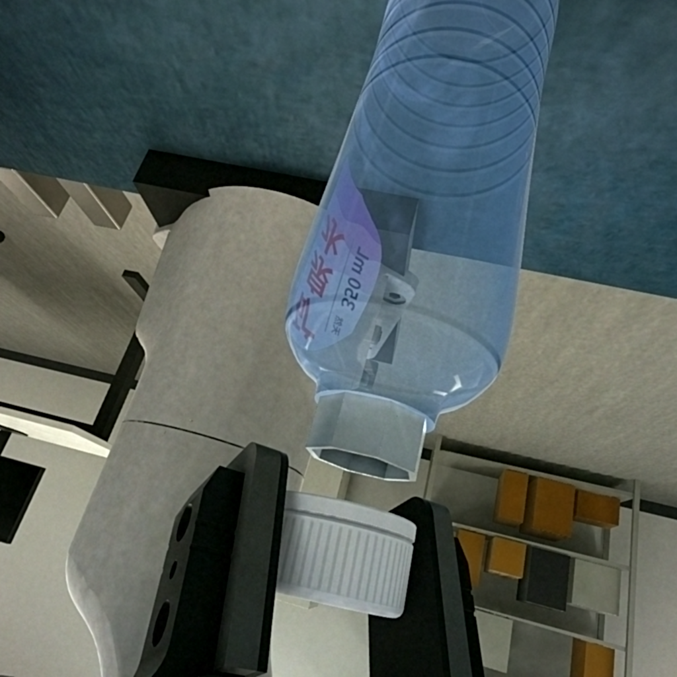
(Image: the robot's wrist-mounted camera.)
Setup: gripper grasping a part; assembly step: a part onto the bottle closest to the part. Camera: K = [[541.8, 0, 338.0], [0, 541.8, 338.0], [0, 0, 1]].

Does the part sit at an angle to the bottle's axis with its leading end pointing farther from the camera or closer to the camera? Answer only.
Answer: Farther
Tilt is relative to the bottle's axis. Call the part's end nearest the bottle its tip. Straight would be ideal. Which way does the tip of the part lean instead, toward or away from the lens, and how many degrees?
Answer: Away from the lens, 1.7°
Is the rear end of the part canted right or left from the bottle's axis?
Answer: Right
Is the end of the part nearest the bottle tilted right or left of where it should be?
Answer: left
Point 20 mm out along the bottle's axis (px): [339, 553]
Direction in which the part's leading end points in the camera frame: [0.20, -0.89, 0.41]
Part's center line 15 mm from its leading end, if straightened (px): [316, 588]
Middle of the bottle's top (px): [361, 464]
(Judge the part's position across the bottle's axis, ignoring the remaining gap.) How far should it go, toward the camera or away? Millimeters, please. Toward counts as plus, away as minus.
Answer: -13.3 mm
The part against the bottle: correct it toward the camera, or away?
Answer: away
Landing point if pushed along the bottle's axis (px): [351, 450]
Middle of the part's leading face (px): [336, 510]
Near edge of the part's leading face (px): [337, 498]
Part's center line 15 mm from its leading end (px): [320, 589]
